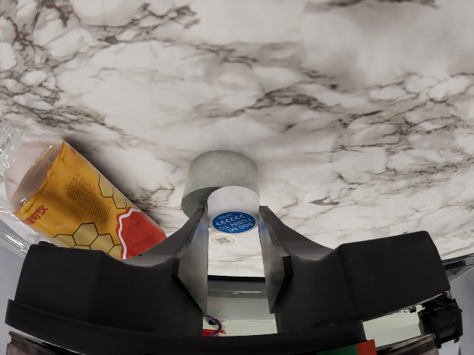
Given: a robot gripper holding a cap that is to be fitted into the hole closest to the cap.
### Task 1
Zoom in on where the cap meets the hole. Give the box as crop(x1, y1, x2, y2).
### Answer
crop(180, 120, 310, 250)
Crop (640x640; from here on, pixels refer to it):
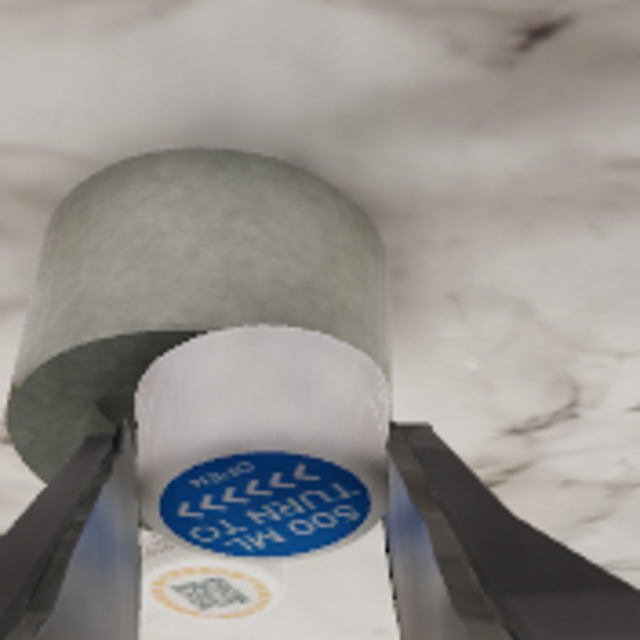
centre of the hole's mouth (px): (197, 448)
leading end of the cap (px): (262, 403)
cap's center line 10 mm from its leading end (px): (264, 472)
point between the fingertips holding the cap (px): (261, 415)
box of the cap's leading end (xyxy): [135, 323, 388, 470]
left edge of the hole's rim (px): (78, 437)
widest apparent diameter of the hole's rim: 240 px
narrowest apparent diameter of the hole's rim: 128 px
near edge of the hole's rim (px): (200, 378)
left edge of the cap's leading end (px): (135, 399)
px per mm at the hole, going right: 7.5
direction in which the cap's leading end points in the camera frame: [-0.03, -0.76, 0.65]
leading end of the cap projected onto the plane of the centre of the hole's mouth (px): (263, 388)
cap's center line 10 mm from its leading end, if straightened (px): (258, 472)
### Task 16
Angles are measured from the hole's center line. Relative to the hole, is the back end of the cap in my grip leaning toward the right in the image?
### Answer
Yes
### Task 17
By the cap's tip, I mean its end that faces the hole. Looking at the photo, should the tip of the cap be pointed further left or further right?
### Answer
It should be pointed further right.
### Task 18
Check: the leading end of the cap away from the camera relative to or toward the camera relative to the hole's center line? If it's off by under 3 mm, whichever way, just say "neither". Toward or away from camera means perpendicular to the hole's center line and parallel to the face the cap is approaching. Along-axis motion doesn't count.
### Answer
toward
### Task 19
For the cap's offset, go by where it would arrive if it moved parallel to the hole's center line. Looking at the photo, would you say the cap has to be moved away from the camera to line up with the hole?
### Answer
Yes
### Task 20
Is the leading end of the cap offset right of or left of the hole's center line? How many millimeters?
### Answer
right, 7.9 mm
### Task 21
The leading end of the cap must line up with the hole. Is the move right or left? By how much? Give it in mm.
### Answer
left, 7.9 mm
